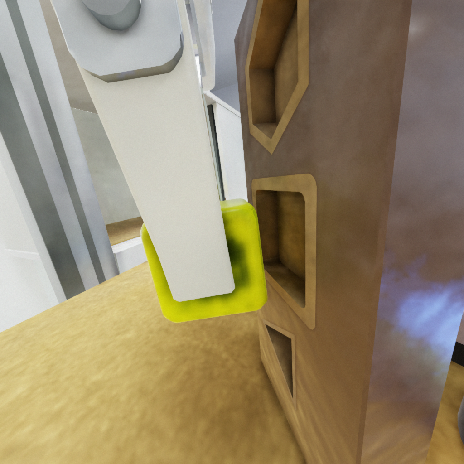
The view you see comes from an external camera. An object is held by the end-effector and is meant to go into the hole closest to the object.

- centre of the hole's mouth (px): [275, 240]
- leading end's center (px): [255, 244]
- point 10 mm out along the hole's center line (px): [251, 244]
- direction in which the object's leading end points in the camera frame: [0.99, -0.16, -0.01]
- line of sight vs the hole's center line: 66°
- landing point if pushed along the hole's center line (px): [275, 240]

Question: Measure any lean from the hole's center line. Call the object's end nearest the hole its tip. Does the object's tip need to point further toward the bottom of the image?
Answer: No

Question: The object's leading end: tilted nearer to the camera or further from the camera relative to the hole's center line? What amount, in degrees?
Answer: 12° nearer

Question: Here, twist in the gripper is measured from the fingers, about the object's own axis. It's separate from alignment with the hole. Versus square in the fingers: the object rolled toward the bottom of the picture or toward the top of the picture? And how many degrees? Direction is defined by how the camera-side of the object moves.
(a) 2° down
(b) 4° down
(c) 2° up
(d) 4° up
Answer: c

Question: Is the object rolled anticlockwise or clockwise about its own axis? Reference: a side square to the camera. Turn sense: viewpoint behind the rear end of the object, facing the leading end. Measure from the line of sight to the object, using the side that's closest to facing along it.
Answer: clockwise
